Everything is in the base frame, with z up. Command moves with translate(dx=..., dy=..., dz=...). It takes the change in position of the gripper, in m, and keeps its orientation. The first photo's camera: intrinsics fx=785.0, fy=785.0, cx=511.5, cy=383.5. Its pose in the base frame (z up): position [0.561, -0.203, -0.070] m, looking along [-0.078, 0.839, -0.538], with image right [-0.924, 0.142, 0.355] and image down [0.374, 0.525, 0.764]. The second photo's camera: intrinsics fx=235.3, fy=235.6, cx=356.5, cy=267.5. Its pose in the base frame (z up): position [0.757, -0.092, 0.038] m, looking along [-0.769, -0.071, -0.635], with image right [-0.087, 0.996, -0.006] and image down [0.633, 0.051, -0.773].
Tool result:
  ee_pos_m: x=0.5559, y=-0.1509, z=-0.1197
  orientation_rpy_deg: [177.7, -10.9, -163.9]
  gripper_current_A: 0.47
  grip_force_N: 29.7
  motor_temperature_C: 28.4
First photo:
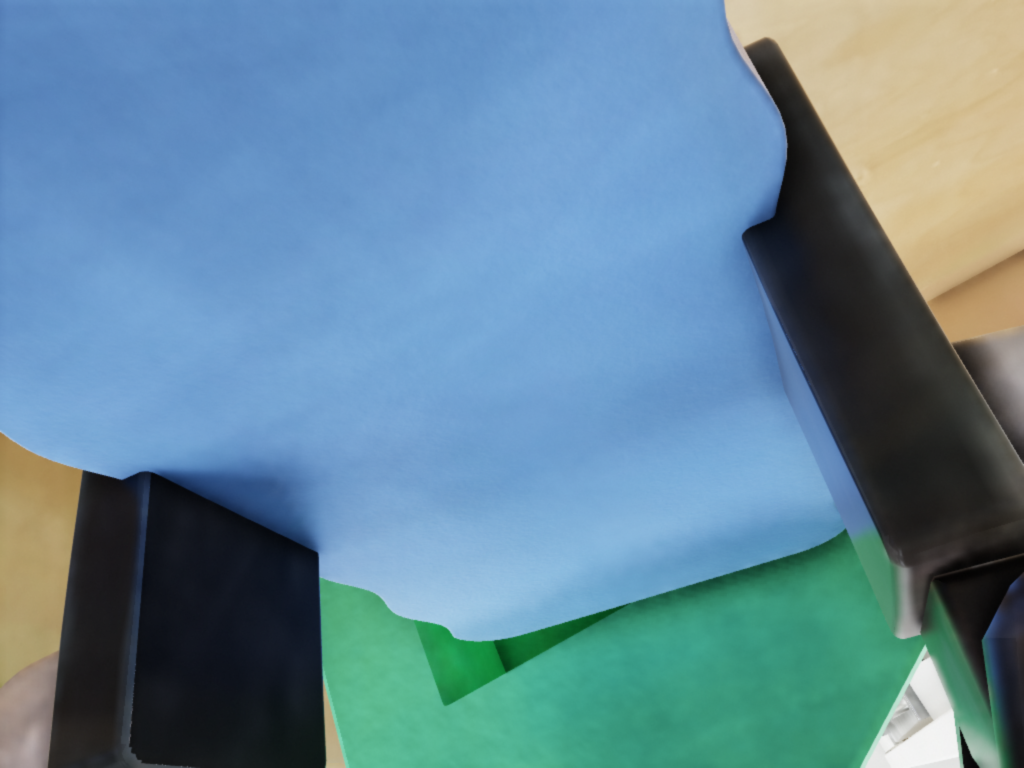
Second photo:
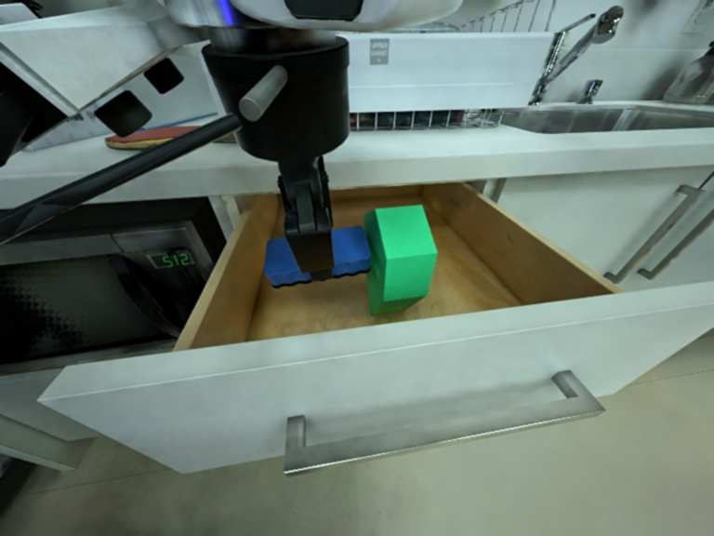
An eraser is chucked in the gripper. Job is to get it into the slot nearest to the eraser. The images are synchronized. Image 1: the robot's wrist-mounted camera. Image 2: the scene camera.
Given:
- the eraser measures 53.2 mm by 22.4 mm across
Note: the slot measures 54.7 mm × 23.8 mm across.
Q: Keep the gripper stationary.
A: translate(dx=0.0000, dy=0.0000, dz=0.0000)
